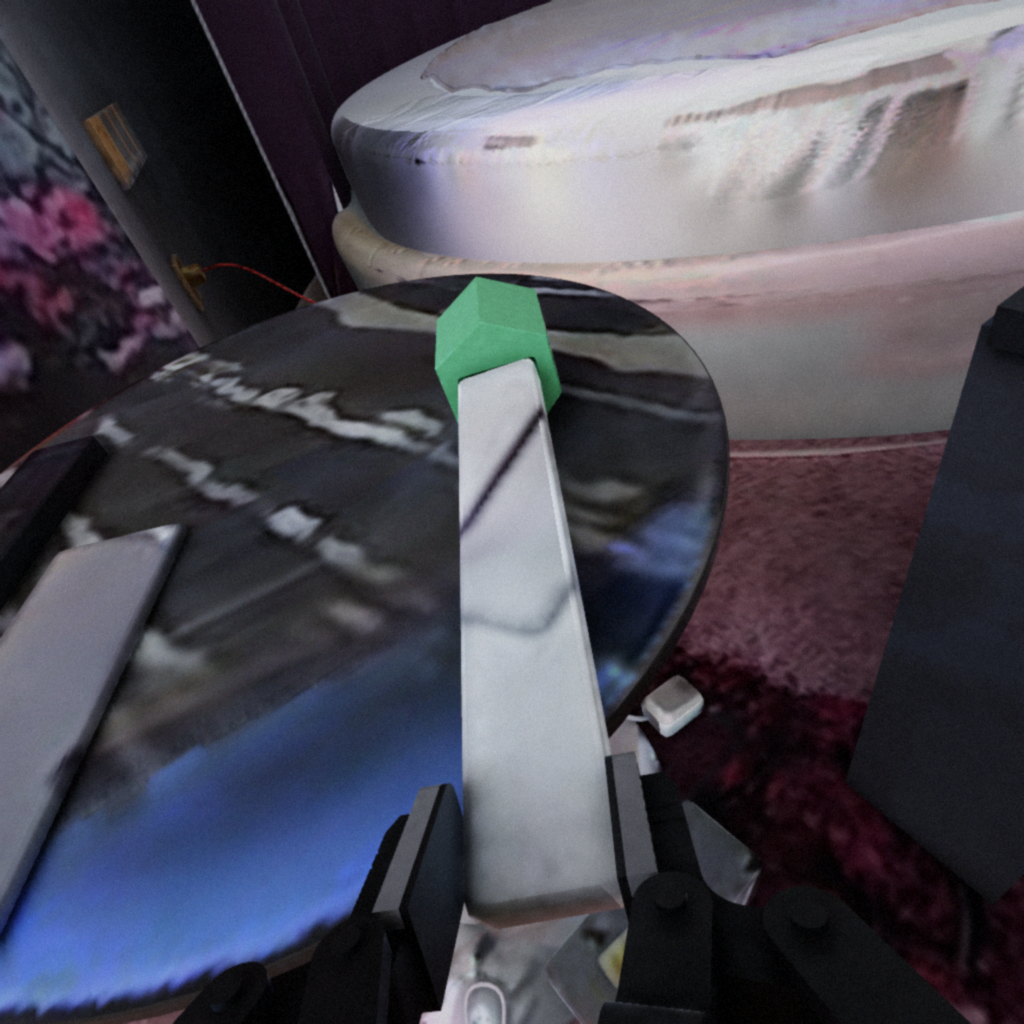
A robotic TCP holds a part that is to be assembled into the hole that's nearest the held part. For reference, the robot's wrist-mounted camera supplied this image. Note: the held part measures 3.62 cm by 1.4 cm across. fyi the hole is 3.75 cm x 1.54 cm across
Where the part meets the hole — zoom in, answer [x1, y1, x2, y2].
[350, 300, 650, 600]
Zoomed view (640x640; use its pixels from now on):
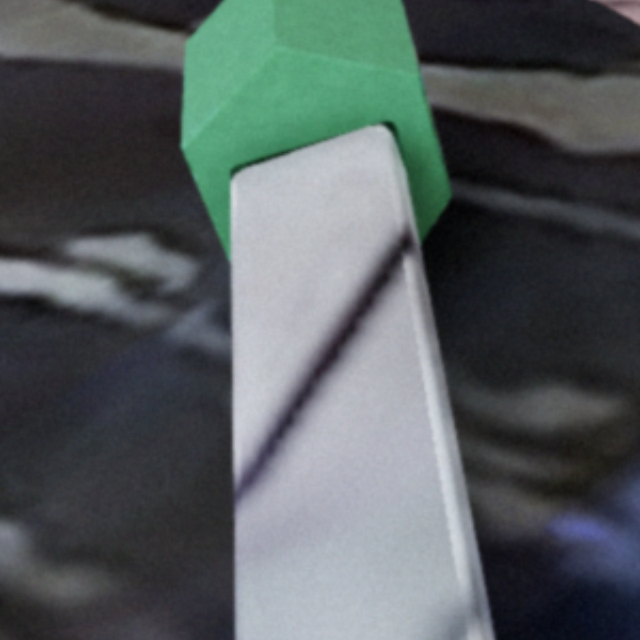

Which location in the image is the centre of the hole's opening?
[320, 173]

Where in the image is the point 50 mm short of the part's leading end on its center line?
[331, 312]

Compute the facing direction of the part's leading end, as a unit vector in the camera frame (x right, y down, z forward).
[-0.07, -0.69, 0.72]

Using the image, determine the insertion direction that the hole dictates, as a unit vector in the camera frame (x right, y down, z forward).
[-0.07, -0.67, 0.74]

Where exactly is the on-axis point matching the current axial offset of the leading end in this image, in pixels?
[320, 180]

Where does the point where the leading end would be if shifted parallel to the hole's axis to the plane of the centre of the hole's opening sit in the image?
[316, 163]

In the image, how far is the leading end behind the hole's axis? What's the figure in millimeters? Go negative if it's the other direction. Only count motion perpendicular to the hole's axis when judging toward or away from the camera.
-3

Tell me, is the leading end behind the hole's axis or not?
No

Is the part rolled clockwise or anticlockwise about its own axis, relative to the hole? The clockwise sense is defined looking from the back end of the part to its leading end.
Anticlockwise

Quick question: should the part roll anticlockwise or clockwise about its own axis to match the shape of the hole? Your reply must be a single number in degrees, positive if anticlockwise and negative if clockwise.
-2

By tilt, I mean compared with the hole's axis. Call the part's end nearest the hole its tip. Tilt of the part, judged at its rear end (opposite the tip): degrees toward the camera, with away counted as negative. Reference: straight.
-2°

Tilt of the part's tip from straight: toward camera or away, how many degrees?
Toward, 2°

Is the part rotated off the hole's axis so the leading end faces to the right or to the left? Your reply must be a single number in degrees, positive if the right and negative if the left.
0
